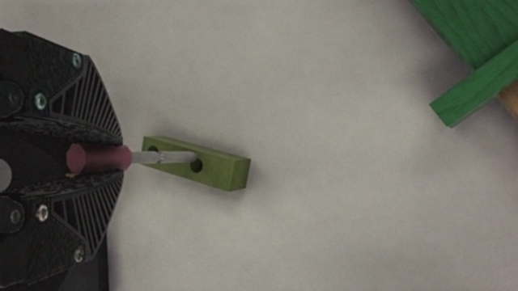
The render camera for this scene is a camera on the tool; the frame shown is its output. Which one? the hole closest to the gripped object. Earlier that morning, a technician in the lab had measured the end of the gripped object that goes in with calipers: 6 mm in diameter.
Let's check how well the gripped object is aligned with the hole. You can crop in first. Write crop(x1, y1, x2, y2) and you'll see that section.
crop(130, 100, 230, 200)
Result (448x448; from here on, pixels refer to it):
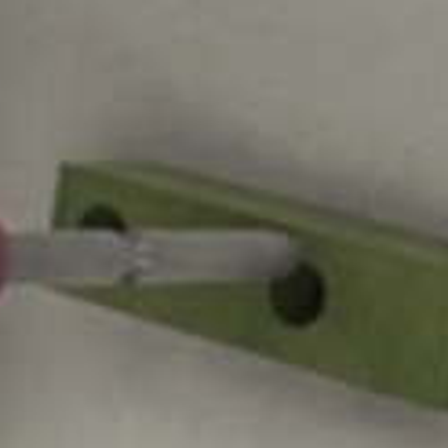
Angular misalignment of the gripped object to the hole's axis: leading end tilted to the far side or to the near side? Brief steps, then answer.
Leading end at (294, 255)
30 mm back along its center line: (133, 257)
If it were straight, that would be at (144, 265)
The difference has a component of 10.0 px to the far side
At about 6.87 px/mm, that's 10.0 / 6.87 = 1.5 mm
Its tail end leans asin(1.5 / 30) = 3° that way, so its leading end points to the near side
Answer: Near side
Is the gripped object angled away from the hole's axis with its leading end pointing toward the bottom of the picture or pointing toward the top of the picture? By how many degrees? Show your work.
Leading end at (294, 255)
30 mm back along its center line: (133, 257)
If it were straight, that would be at (144, 265)
The difference has a component of 9.5 px toward the top of the picture
At about 8.67 px/mm, that's 9.5 / 8.67 = 1.1 mm
Its tail end leans asin(1.1 / 30) = 2° that way, so its leading end points toward the bottom of the picture
Answer: 2° down
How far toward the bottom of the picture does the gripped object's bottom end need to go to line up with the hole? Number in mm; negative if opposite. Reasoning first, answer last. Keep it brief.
Leading end at (294, 255), hole at (297, 293)
Gap along the axis ≈ 0.5 mm
Pushed straight in, it lands at (296, 254)
Its miss has a component of 38.9 px toward the top of the picture
Scale that way ≈ 7.76 px/mm
Offset = 38.9 / 7.76 = 5.0 mm
Answer: +5.0
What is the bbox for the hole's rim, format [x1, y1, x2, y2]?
[269, 259, 325, 328]
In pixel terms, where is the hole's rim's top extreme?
(294, 259)
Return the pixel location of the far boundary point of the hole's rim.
(268, 296)
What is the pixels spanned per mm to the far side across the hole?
6.4
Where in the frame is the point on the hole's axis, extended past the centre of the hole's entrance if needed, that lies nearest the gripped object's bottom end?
(295, 294)
